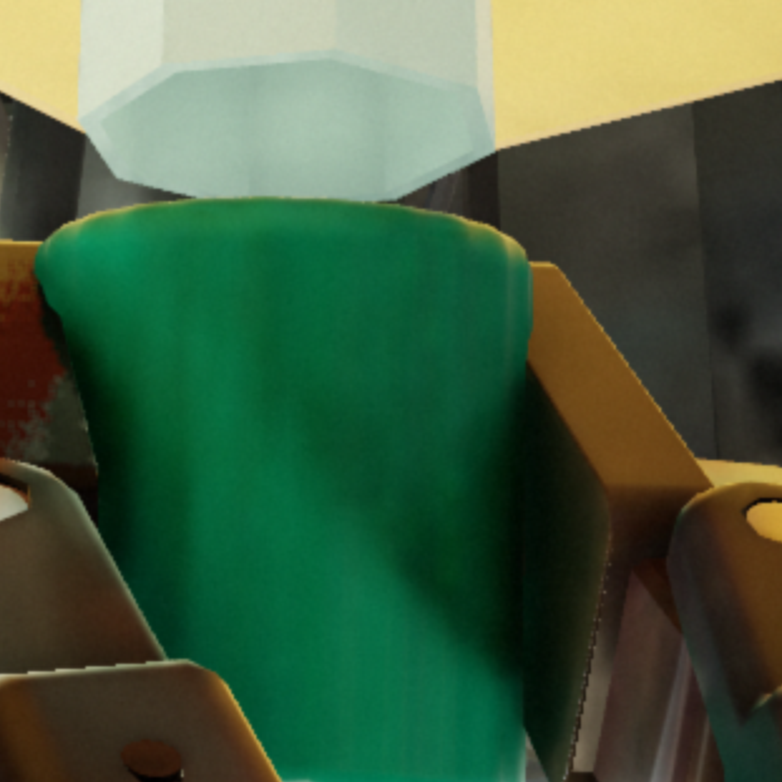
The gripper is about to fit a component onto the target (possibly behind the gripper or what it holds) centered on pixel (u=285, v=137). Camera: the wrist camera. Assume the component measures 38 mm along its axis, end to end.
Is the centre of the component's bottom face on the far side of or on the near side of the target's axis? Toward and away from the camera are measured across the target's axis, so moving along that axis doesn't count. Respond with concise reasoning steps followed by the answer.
Leading end at (278, 247), target at (285, 137)
Gap along the axis ≈ 6.1 mm
Pushed straight on, it lands at (278, 167)
Its miss has a component of 30.1 px to the far side
Scale that way ≈ 5.35 px/mm
Offset = 30.1 / 5.35 = 5.6 mm
So: far side
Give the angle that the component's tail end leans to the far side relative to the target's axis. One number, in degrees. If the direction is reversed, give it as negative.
7
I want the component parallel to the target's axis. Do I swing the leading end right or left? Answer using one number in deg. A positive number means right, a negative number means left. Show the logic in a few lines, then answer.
Leading end at (278, 247)
30 mm back along its center line: (270, 675)
If it were straight, that would be at (279, 669)
The difference has a component of 9.0 px left
At about 15.07 px/mm, that's 9.0 / 15.07 = 0.6 mm
Its tail end leans asin(0.6 / 30) = 1° that way, so its leading end points right
So: -1
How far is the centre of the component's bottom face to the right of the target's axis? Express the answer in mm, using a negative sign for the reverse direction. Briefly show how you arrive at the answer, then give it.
Leading end at (278, 247), target at (285, 137)
Gap along the axis ≈ 6.1 mm
Pushed straight on, it lands at (278, 167)
Its miss has a component of 7.3 px left
Scale that way ≈ 14.35 px/mm
Offset = 7.3 / 14.35 = 0.5 mm
So: -0.5
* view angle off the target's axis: 67 degrees
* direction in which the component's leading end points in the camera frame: [0.06, -0.98, 0.21]
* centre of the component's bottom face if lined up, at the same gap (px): (286, 219)
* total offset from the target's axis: 5.6 mm
